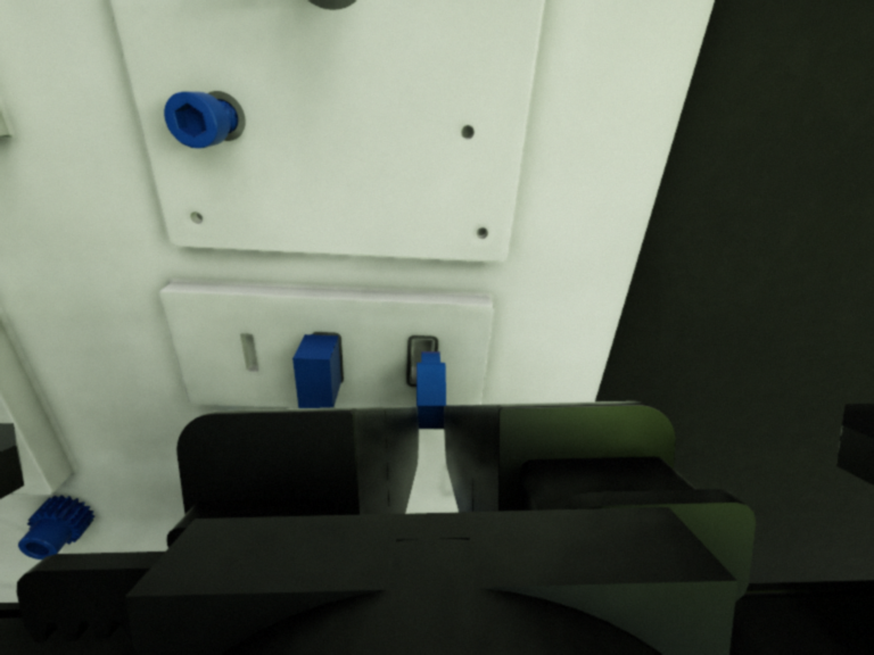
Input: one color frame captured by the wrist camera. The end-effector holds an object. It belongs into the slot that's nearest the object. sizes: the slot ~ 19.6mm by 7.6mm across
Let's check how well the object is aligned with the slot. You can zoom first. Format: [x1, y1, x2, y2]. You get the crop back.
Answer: [380, 300, 520, 440]
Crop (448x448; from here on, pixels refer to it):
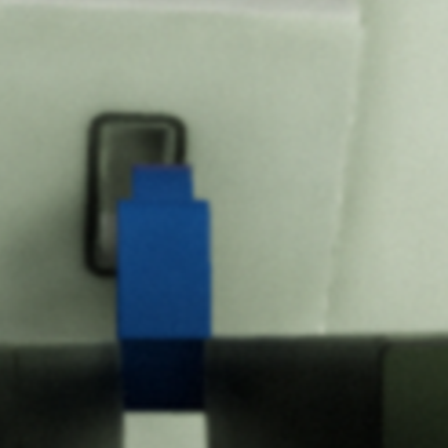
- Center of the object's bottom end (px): [160, 231]
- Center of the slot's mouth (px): [134, 198]
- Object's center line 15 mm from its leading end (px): [162, 310]
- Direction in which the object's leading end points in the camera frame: [-0.03, -0.47, 0.88]
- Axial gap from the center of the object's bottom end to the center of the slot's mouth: 4 mm
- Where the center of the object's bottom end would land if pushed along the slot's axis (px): [159, 210]
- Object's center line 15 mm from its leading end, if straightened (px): [161, 312]
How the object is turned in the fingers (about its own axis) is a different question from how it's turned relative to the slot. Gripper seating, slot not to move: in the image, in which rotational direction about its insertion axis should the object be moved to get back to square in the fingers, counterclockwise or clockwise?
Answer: Counterclockwise
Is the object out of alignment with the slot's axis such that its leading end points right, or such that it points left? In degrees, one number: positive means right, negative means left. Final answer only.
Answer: 0
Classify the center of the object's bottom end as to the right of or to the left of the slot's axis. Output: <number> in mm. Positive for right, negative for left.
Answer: +3
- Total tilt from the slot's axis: 1°
